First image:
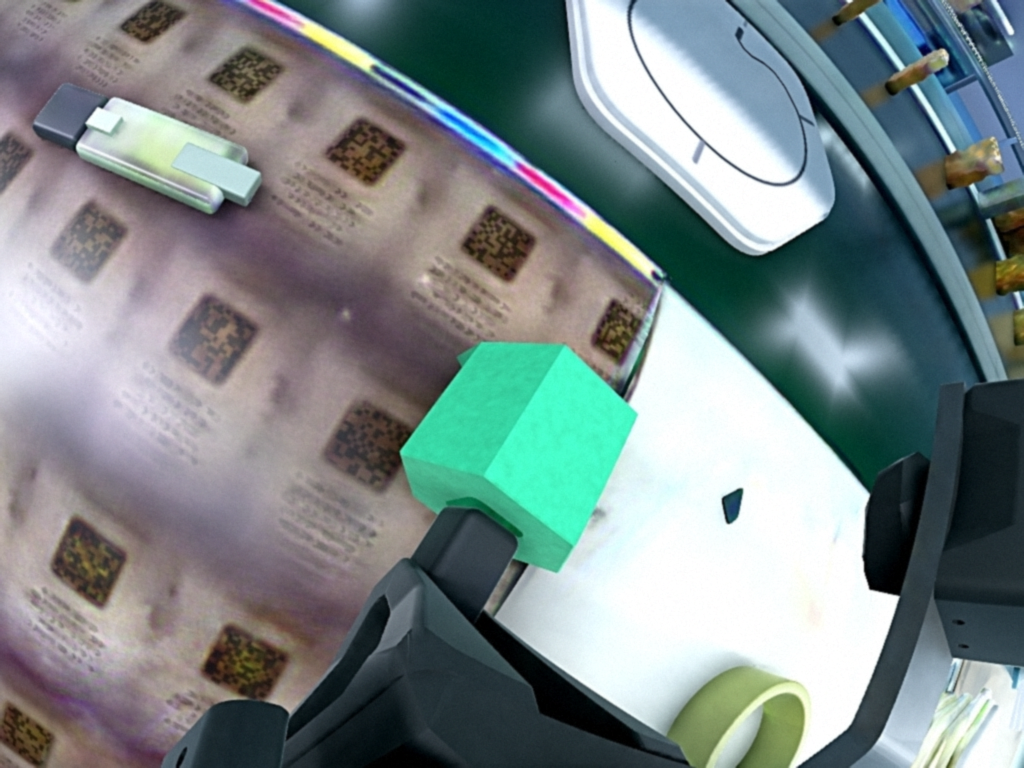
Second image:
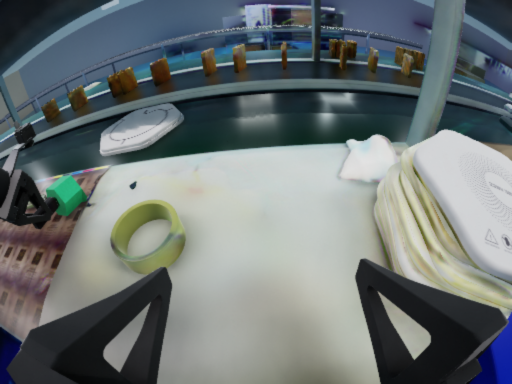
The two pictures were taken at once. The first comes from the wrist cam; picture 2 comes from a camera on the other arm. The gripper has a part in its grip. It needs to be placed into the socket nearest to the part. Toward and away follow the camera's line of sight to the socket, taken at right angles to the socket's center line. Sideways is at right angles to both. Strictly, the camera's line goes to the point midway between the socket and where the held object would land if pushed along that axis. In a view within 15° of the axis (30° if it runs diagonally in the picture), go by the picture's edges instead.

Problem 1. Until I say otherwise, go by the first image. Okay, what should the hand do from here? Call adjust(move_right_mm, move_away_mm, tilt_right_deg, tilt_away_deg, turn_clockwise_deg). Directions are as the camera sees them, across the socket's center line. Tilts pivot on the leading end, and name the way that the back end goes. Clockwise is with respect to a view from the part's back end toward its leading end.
adjust(-0.3, 4.2, 0, -5, -4)
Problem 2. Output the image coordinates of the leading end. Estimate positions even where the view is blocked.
(484, 519)
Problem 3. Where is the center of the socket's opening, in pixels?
(482, 519)
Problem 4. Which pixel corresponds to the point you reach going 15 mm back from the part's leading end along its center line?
(456, 565)
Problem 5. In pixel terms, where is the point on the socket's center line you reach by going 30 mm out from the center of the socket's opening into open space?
(428, 607)
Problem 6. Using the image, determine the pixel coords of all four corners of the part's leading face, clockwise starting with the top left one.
(446, 501), (478, 504), (524, 538), (489, 532)
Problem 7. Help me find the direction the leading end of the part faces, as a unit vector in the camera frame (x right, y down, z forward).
[0.48, -0.75, 0.45]
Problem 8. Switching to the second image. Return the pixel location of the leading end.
(54, 201)
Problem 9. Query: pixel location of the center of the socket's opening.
(56, 202)
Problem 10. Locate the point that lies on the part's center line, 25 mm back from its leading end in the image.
(45, 211)
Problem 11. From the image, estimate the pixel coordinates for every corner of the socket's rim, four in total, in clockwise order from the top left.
(50, 197), (55, 197), (61, 208), (56, 208)
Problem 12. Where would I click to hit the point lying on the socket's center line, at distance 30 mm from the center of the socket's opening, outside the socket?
(44, 213)
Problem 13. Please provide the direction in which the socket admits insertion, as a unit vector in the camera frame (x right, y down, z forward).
[0.10, -0.54, 0.84]
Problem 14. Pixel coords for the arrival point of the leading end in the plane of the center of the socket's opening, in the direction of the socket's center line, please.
(54, 200)
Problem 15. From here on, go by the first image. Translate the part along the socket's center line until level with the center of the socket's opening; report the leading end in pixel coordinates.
(486, 515)
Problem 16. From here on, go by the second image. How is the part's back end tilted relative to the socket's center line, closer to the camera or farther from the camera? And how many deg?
0°
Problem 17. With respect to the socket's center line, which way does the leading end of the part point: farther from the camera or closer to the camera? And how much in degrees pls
0°
